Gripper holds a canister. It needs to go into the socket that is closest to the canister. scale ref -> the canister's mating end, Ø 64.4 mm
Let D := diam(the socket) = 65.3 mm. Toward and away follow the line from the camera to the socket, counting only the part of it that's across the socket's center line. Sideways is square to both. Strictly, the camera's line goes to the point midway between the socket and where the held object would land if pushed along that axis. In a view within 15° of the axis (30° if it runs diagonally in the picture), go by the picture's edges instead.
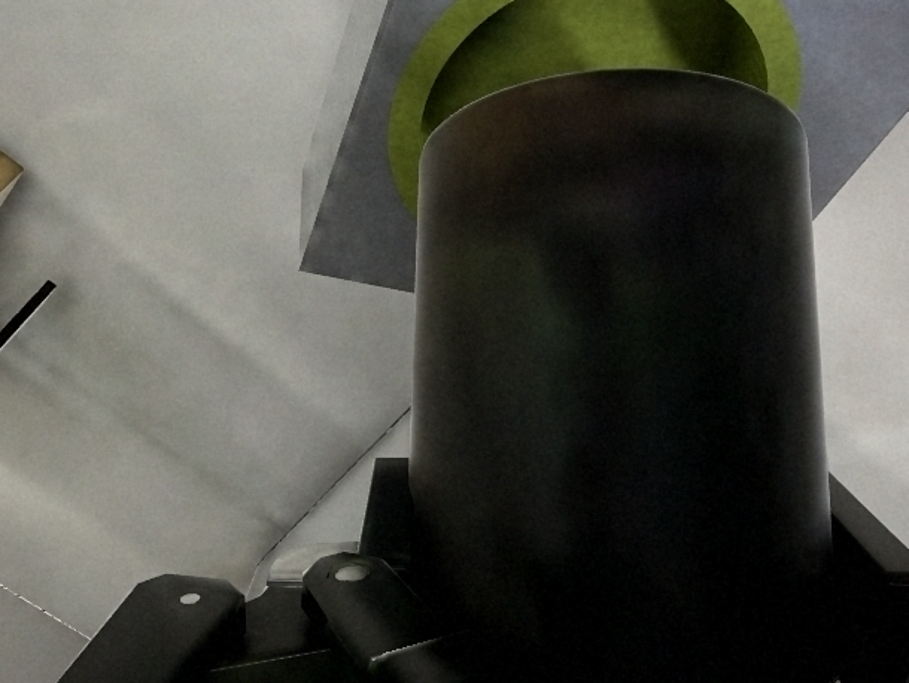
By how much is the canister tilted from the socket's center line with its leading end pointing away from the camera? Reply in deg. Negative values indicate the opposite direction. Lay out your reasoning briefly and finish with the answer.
If it were straight, the canister would be seen about 40° from end-on
It's seen about 67° from end-on
Its tail end leans 67 - 40 = 27° further from the camera, so its leading end points nearer to the camera
So: -27
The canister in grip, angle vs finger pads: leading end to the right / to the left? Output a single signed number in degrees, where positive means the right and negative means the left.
0
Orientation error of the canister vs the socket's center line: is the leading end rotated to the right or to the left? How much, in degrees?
Right, 14 deg
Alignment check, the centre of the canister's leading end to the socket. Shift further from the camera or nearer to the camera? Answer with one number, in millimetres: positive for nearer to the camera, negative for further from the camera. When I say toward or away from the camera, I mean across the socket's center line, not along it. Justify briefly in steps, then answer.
Leading end at (605, 153), socket at (591, 135)
Gap along the axis ≈ 15.4 mm
Pushed straight in, it lands at (590, 99)
Its miss has a component of 35.1 px nearer to the camera
Scale that way ≈ 4.34 px/mm
Offset = 35.1 / 4.34 = 8.1 mm
So: -8.1
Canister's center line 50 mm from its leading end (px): (609, 446)
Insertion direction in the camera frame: [-0.06, -0.77, 0.63]
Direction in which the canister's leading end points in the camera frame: [0.02, -0.98, 0.18]
